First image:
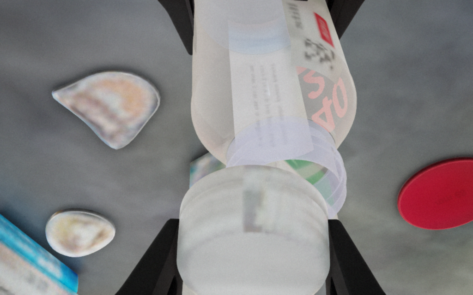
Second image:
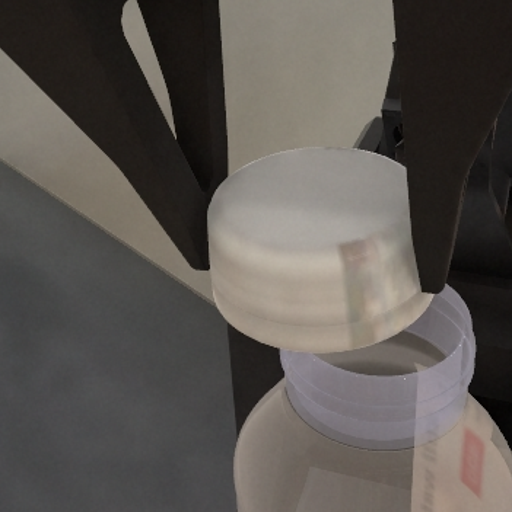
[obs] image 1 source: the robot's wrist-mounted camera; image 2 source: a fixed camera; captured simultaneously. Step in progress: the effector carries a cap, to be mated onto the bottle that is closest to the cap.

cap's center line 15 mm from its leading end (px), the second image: (315, 219)
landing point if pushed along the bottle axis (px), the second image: (322, 305)
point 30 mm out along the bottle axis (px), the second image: (379, 183)
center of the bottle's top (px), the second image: (376, 314)
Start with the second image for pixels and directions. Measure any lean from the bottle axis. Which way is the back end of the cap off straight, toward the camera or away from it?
Away from the camera, by 2°.
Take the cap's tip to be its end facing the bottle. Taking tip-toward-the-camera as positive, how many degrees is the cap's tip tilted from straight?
2 degrees
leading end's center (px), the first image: (253, 214)
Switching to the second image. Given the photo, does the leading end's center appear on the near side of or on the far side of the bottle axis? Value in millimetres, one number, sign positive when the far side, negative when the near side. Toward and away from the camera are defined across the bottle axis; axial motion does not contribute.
+2.2
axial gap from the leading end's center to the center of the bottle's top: 5.0 mm
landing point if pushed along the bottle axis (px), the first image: (252, 201)
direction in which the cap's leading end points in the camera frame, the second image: [0.17, 0.87, 0.46]
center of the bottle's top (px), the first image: (287, 199)
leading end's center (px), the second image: (322, 284)
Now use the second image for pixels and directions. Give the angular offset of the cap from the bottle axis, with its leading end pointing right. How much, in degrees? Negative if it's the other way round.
+4
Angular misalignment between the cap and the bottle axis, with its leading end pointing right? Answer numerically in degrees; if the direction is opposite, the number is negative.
+4
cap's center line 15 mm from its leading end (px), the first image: (252, 257)
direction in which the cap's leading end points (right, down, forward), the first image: [0.04, -0.67, 0.74]
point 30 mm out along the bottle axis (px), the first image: (300, 288)
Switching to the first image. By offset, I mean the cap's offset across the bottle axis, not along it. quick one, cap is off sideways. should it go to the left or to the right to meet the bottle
to the right
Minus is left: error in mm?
-10.2 mm
